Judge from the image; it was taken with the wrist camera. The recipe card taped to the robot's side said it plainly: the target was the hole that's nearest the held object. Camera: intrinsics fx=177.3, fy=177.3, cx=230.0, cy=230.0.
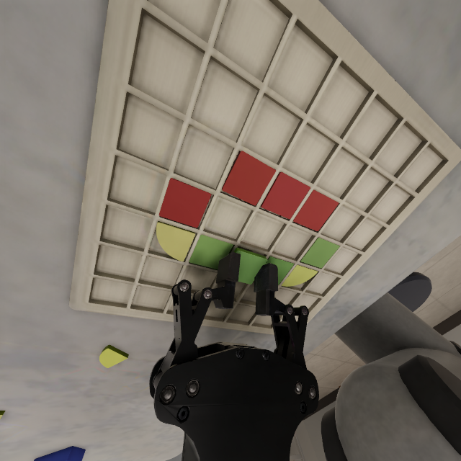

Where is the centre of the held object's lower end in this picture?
[243, 265]
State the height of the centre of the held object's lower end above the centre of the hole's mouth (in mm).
7 mm
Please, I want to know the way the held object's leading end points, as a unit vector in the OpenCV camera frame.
[-0.17, -0.47, 0.87]
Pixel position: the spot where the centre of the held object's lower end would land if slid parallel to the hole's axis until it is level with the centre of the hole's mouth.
[241, 259]
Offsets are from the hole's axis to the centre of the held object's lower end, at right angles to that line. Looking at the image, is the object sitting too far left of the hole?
Yes
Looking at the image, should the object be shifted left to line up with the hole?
No
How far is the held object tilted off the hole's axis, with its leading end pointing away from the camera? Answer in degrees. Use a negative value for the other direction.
0.6
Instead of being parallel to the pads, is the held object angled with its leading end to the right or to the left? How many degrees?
Hard to tell from this view: somewhere between 11.0° left and 41.0° right. I'd look again from closer, or from another side.
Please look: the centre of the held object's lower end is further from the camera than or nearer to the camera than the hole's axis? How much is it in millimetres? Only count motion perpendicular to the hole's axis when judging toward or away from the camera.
Nearer, 5 mm
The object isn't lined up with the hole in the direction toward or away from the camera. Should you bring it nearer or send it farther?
Farther
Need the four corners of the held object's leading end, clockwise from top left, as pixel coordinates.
[236, 247], [266, 256], [250, 281], [221, 274]
